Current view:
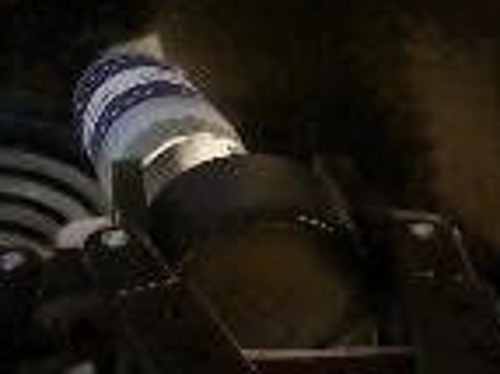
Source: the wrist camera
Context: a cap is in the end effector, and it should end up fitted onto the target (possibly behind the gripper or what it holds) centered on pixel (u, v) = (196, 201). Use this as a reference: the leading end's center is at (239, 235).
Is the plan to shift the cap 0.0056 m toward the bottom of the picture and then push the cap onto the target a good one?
No. Swing the cap's rear end 8° to the right and 12° toward the top of the picture, pivoting on its leading end. Then make that move, and slide it straight on.
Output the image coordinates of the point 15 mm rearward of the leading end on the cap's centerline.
(253, 281)
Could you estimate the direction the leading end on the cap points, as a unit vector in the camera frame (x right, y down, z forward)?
[-0.04, -0.47, 0.88]
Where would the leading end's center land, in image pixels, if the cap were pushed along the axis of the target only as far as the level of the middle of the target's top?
(197, 181)
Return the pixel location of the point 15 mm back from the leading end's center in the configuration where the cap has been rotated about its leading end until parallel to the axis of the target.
(264, 267)
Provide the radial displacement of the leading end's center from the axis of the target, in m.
0.0056
